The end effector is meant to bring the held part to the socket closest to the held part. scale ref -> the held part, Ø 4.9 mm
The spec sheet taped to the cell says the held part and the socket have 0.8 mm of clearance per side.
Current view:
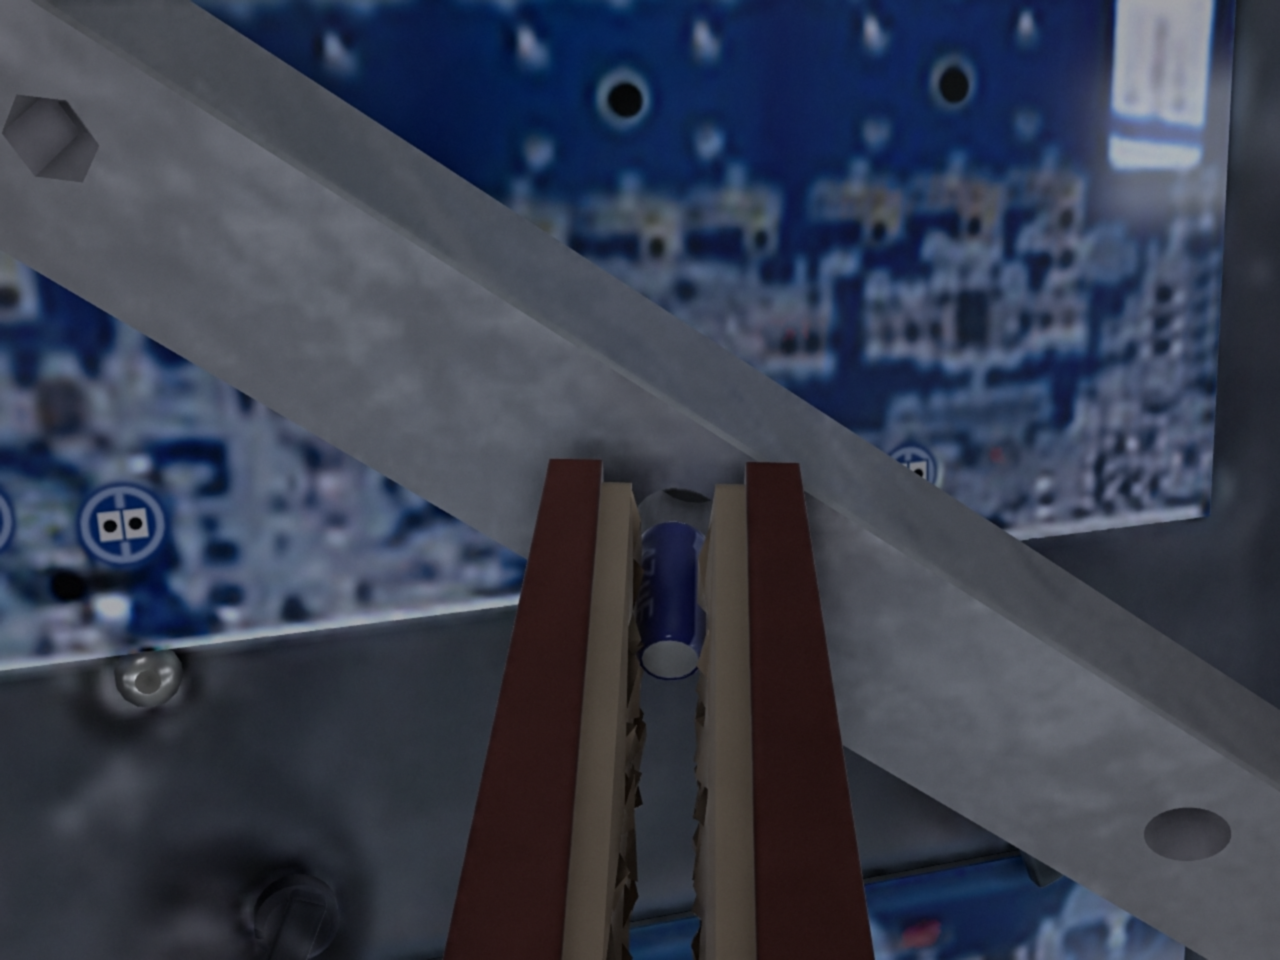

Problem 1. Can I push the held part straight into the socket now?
Not yet. Swing the held part's back end 8° left and 3° closer to the camera, pivoting on its leading end. Then push it straight in.
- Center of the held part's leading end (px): (673, 542)
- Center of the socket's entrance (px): (680, 524)
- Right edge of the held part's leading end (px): (708, 546)
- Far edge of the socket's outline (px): (672, 558)
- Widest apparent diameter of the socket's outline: 92 px
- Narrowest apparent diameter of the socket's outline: 69 px
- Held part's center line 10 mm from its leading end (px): (670, 648)
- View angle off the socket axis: 41°
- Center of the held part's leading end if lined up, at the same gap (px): (676, 541)
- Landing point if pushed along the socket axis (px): (676, 525)
